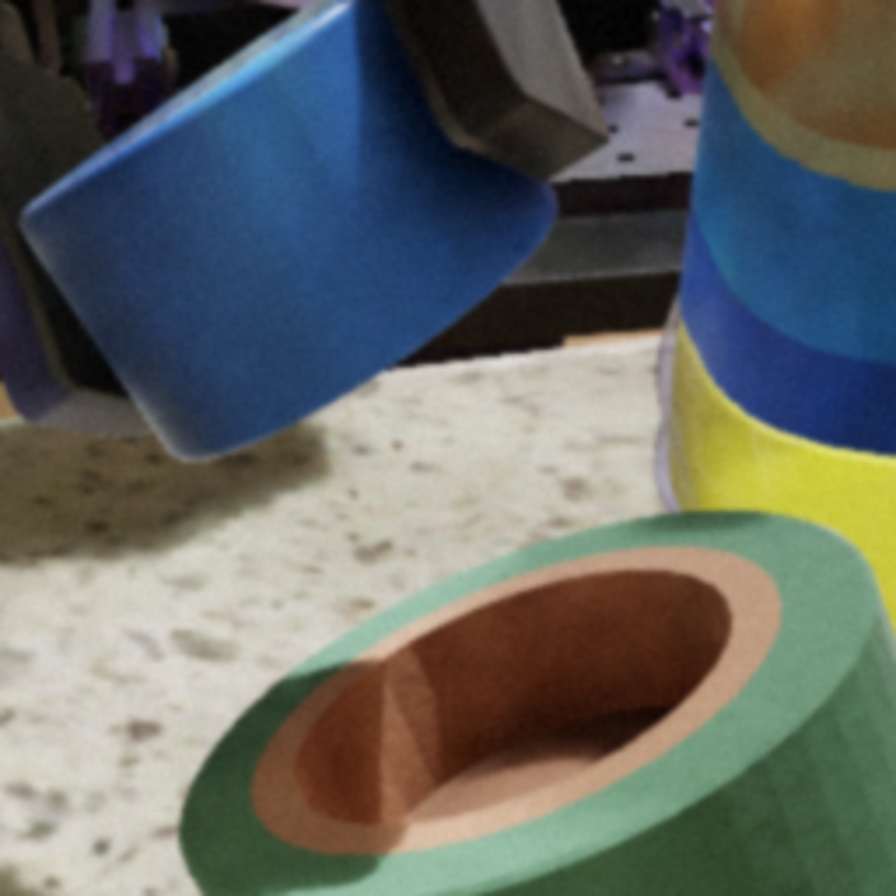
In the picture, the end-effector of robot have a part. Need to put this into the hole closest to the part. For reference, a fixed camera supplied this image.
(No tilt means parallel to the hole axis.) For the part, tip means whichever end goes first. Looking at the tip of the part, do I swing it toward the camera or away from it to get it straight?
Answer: Away
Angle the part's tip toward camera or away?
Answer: away
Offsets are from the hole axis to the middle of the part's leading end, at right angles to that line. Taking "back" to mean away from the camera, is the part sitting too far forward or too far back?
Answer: too far back
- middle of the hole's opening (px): (504, 688)
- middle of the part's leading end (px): (364, 336)
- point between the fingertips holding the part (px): (315, 303)
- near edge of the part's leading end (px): (383, 381)
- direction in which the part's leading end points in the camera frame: [0.55, 0.78, 0.29]
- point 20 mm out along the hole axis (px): (421, 501)
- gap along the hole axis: 33 mm
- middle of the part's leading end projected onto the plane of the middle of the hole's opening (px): (497, 642)
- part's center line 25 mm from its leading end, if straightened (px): (251, 78)
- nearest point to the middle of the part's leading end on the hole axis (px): (363, 368)
